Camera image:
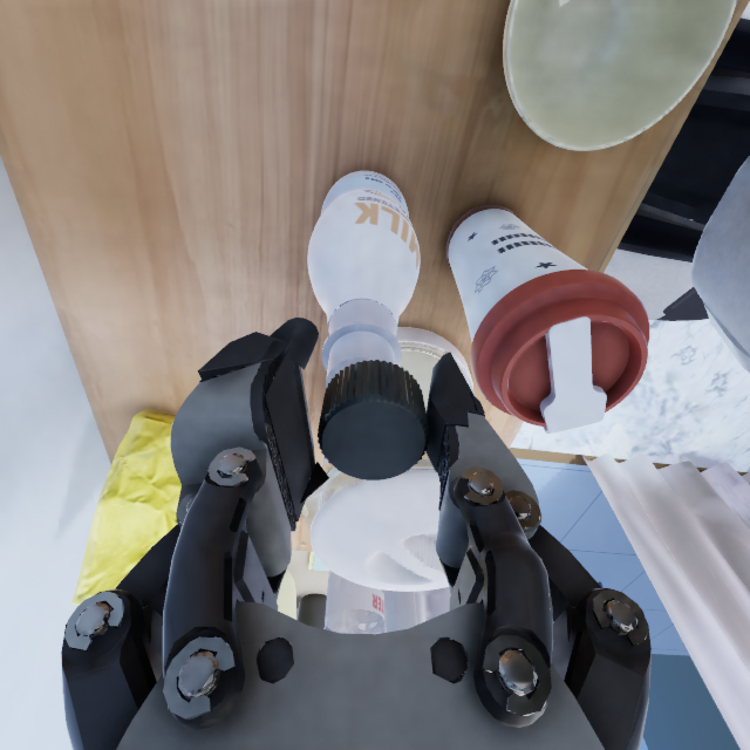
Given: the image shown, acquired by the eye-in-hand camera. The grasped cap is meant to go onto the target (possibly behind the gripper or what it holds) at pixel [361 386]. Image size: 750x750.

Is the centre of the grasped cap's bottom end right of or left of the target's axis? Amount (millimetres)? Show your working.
Leading end at (373, 402), target at (361, 386)
Gap along the axis ≈ 17.8 mm
Pushed straight on, it lands at (373, 369)
Its miss has a component of 11.7 px right
Scale that way ≈ 2.79 px/mm
Offset = 11.7 / 2.79 = 4.2 mm
Final answer: 4.2 mm right
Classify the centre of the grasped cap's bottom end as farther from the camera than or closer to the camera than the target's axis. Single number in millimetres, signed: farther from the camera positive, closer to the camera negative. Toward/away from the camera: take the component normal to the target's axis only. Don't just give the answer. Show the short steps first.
Leading end at (373, 402), target at (361, 386)
Gap along the axis ≈ 17.8 mm
Pushed straight on, it lands at (373, 369)
Its miss has a component of 17.6 px closer to the camera
Scale that way ≈ 2.2 px/mm
Offset = 17.6 / 2.2 = 8.0 mm
Final answer: -8.0
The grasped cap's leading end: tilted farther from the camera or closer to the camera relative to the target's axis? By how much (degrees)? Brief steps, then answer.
Leading end at (373, 402)
10 mm back along its center line: (373, 422)
If it were straight, that would be at (374, 424)
The difference has a component of 2.4 px closer to the camera
At about 2.43 px/mm, that's 2.4 / 2.43 = 1.0 mm
Its tail end leans asin(1.0 / 10) = 6° that way, so its leading end points farther from the camera
Final answer: 6° farther
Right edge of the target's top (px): (397, 386)
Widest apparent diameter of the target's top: 72 px
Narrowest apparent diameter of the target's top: 55 px
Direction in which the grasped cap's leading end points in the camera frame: [0.00, -0.53, 0.85]
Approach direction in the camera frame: [-0.01, -0.61, 0.80]
